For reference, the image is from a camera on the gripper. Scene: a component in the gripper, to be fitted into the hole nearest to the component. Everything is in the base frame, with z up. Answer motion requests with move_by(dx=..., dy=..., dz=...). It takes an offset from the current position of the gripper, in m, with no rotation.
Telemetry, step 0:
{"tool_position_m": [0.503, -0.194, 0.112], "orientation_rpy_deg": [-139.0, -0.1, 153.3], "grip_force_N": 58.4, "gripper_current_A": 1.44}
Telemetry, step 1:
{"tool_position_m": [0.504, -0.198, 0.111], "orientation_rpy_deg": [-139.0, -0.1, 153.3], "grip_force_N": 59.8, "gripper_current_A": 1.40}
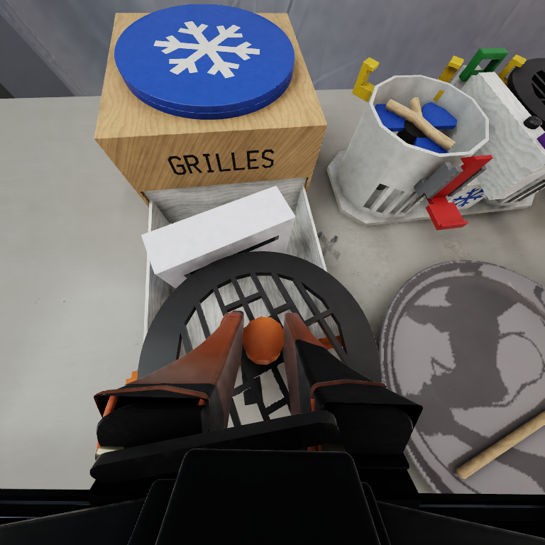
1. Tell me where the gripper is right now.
[0.504, -0.198, 0.111]
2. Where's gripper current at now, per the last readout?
1.40 A
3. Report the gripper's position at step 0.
[0.503, -0.194, 0.112]
